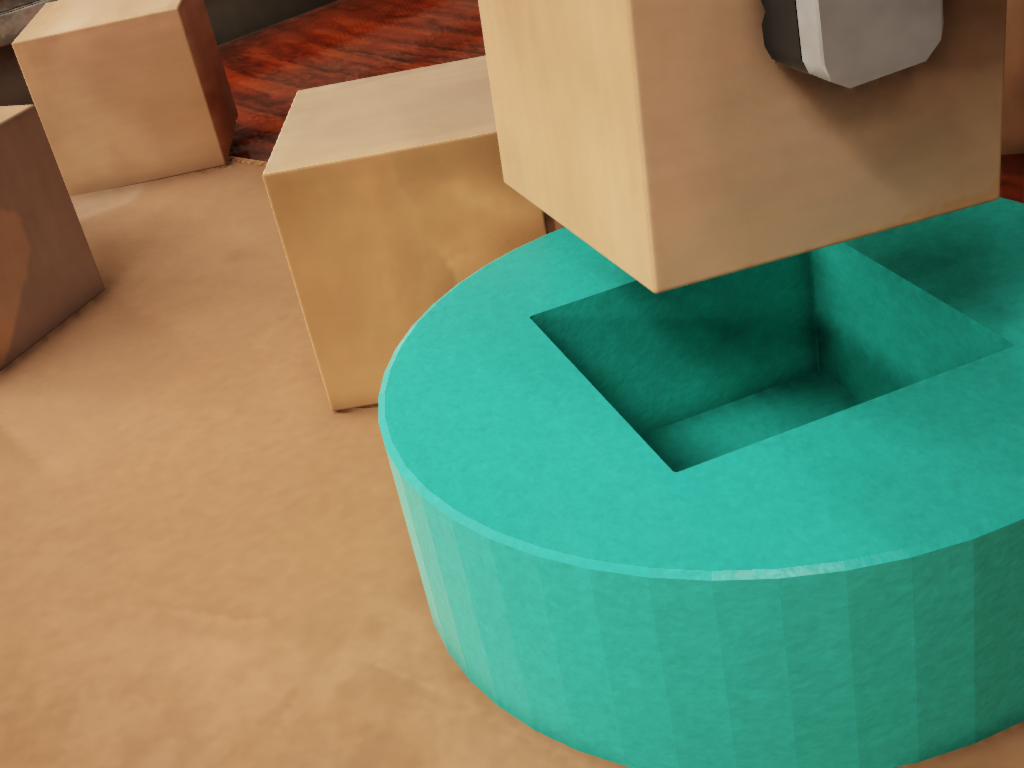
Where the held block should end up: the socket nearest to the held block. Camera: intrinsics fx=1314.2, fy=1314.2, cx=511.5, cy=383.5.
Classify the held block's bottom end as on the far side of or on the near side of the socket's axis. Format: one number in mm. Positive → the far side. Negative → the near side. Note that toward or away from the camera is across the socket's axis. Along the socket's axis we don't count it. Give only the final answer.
-0.2
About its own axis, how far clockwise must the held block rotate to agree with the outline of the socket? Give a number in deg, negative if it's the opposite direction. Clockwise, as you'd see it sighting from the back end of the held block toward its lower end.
1
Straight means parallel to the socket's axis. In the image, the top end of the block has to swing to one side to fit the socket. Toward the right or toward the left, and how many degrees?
Toward the left, 3°
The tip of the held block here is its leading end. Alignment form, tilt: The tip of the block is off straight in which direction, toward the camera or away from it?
The tip is off straight by 3° toward the camera.
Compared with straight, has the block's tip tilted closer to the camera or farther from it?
Closer to the camera.
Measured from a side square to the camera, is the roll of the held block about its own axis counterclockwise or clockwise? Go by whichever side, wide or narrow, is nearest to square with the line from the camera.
counterclockwise
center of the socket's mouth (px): [751, 329]
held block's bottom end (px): [731, 191]
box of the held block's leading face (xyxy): [502, 114, 1001, 296]
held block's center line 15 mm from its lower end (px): [727, 102]
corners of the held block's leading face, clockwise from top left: [502, 183], [788, 114], [1001, 200], [654, 296]
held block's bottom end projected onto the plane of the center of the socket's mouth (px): [746, 331]
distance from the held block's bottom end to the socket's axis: 0.9 mm
